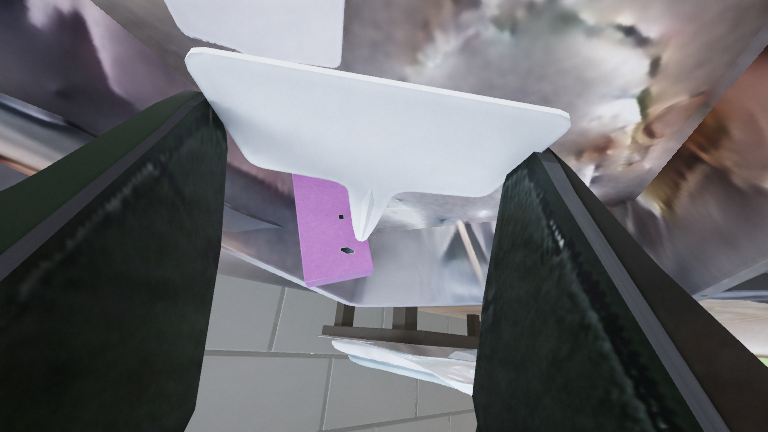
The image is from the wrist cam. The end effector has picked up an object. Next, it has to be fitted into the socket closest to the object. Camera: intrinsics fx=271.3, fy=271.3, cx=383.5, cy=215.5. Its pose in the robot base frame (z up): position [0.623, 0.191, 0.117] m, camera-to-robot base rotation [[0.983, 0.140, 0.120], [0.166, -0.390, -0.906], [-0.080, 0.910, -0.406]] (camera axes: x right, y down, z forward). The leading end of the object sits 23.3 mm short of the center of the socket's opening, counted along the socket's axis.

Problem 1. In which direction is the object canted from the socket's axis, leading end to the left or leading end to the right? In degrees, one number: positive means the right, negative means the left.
0

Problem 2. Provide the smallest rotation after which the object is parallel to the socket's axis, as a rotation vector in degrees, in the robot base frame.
[-4, 0, 0]
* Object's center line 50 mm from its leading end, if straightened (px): (371, 192)
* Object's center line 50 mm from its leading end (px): (368, 202)

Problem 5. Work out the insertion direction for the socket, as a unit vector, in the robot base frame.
[0.02, -1.00, 0.00]
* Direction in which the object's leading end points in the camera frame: [-0.13, 0.33, 0.94]

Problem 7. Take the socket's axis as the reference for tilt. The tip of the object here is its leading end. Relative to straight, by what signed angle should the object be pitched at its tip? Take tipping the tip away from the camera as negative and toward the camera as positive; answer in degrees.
+4°

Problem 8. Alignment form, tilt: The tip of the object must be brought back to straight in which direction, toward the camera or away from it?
The tip must be brought back 4° toward the camera.
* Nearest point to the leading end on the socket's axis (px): (348, 237)
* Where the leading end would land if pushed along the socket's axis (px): (358, 252)
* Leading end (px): (360, 240)
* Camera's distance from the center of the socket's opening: 15.7 cm
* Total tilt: 4°
